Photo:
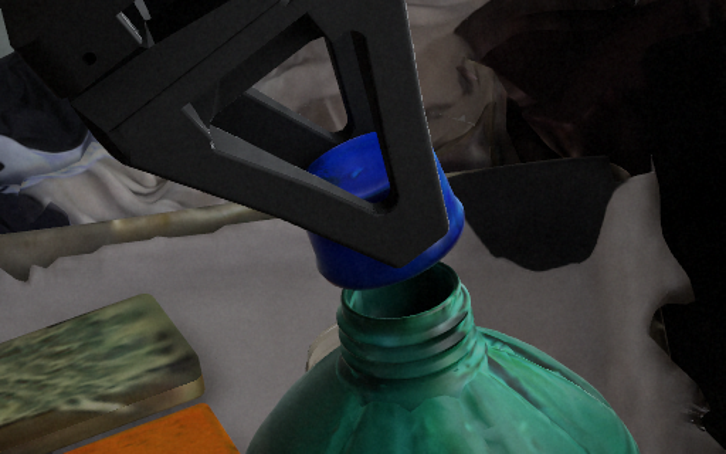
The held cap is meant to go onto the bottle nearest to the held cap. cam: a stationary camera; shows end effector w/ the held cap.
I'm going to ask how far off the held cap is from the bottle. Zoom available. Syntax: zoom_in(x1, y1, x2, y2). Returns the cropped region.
zoom_in(230, 80, 530, 380)
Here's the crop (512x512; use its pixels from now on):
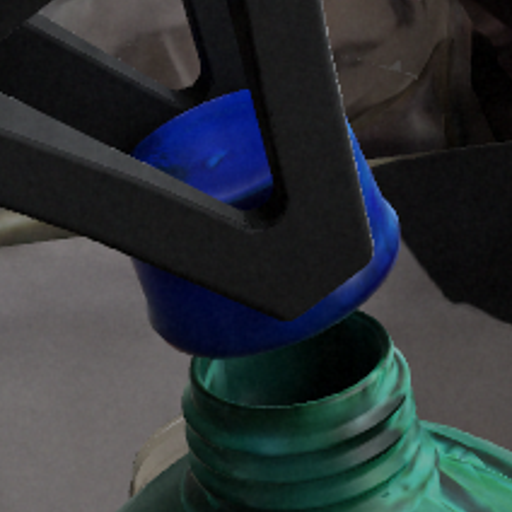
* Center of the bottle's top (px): (289, 354)
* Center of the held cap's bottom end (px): (277, 278)
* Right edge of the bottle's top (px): (392, 338)
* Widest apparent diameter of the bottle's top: 208 px
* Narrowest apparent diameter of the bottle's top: 107 px
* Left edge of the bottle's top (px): (187, 371)
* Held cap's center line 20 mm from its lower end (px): (223, 153)
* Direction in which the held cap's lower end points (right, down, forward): [0.35, 0.80, 0.49]
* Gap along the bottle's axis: 11.5 mm
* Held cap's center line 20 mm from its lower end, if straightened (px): (255, 144)
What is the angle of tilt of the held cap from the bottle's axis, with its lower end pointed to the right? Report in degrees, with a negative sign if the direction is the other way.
12
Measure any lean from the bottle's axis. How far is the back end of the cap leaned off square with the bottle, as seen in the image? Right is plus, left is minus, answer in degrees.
-12°
